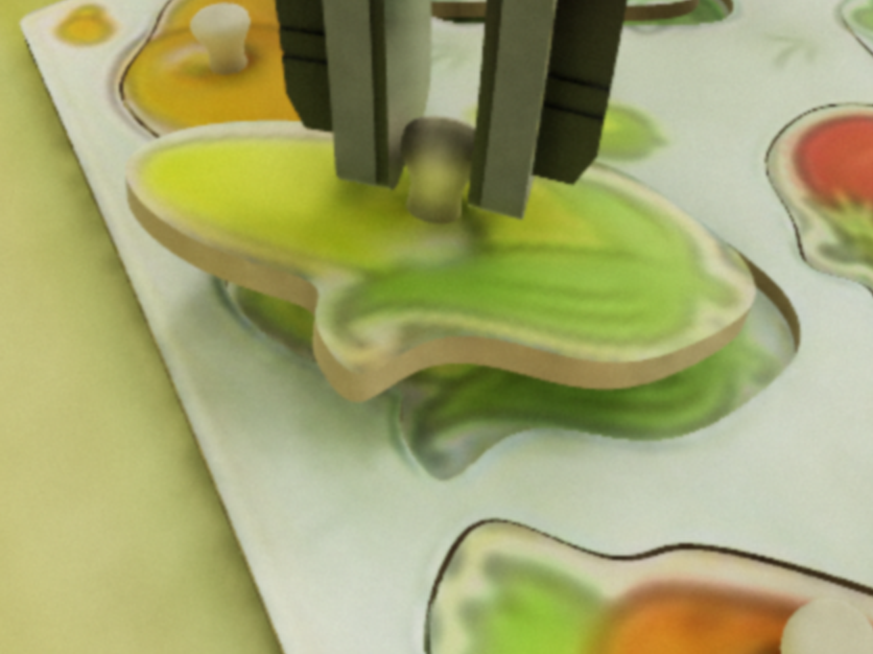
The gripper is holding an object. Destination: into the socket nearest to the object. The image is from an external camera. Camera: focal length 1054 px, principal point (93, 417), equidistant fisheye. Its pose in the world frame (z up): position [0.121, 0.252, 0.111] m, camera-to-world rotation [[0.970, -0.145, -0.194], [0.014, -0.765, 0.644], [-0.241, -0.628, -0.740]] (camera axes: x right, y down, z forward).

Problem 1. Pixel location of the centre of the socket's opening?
(515, 301)
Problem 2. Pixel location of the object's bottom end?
(441, 248)
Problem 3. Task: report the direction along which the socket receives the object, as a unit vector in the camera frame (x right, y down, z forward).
[0.24, 0.63, 0.74]
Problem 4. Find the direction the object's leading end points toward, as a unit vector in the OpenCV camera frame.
[0.07, 0.71, 0.70]
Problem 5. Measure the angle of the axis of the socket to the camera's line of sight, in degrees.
45°
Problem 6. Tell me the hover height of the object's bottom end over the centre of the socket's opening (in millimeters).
13.5 mm
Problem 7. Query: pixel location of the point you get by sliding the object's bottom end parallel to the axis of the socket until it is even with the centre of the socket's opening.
(442, 323)
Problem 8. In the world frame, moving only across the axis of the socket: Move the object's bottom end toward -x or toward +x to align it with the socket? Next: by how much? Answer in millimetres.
+x, 10.9 mm
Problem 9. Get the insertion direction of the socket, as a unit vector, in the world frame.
[0.00, 0.00, -1.00]
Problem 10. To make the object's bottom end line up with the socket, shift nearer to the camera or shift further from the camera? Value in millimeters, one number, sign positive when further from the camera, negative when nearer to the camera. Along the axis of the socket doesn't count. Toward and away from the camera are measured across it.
4.8
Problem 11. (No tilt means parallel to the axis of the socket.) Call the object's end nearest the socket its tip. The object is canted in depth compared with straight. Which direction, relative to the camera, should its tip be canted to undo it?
Away from the camera
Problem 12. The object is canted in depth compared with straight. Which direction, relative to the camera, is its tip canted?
Toward the camera
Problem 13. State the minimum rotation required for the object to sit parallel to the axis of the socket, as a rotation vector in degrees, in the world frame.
[5, -10, 0]
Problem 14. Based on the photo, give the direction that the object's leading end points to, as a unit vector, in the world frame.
[-0.17, -0.09, -0.98]
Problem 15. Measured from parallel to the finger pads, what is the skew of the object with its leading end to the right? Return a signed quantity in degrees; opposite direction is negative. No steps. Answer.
-2
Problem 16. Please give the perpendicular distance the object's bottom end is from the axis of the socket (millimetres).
11.1 mm
